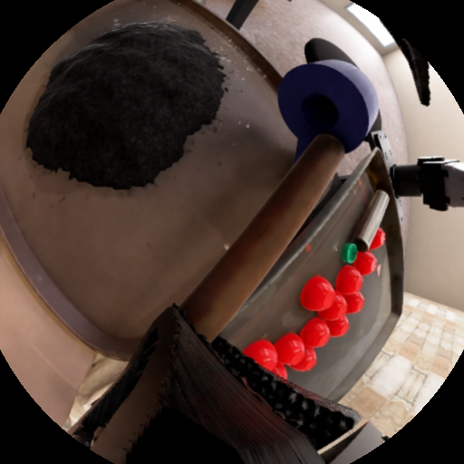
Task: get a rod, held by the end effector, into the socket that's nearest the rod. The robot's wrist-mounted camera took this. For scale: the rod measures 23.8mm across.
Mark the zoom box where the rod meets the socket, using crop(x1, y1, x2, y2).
crop(220, 60, 400, 240)
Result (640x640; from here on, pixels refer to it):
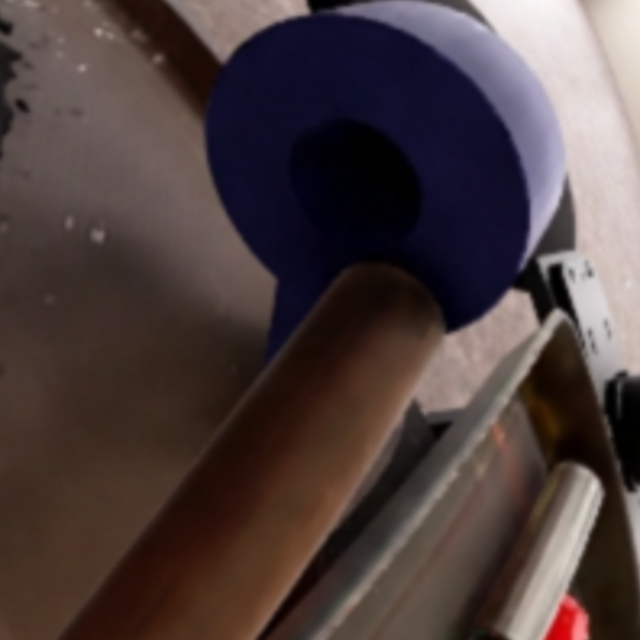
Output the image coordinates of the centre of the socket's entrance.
[352, 186]
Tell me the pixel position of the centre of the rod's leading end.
[389, 313]
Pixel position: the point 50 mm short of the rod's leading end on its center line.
[273, 481]
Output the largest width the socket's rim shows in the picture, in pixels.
148 px
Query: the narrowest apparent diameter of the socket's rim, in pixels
113 px
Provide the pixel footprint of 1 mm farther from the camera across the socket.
4.2
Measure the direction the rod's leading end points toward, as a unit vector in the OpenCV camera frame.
[0.63, -0.75, 0.21]
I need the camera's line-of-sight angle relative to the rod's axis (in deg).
38 degrees
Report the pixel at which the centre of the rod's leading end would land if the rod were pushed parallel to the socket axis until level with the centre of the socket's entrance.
[395, 306]
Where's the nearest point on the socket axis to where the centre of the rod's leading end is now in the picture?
[345, 191]
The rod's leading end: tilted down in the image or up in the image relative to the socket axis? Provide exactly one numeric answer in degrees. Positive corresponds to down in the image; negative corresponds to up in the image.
-5
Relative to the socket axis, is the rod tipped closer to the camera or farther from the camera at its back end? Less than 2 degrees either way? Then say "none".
none
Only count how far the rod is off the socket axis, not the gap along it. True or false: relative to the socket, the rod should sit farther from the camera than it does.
False
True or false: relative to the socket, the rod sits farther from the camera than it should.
True
